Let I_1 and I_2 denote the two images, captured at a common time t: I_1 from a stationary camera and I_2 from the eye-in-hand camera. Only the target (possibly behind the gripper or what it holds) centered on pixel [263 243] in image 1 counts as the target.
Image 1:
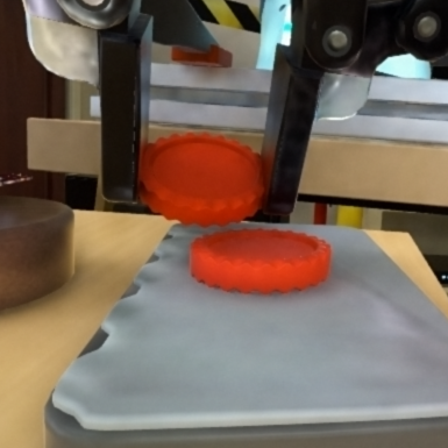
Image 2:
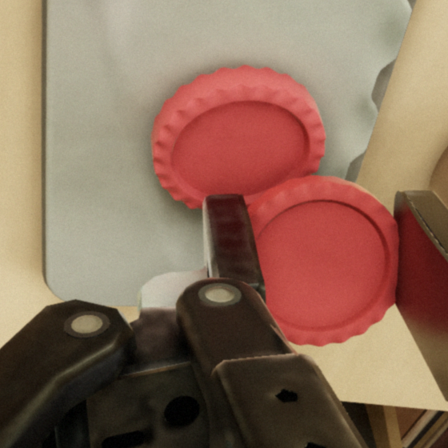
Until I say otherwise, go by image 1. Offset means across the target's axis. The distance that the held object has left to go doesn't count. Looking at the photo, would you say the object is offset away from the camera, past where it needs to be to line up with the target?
Yes
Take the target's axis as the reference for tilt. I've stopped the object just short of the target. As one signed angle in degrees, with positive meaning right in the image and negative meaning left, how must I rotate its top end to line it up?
-5°
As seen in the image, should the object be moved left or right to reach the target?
Right
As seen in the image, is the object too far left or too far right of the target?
Too far left
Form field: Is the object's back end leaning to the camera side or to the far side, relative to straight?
The back end leans 29° to the camera side.
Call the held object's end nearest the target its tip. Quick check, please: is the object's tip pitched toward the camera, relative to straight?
No
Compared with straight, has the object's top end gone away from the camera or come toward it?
Toward
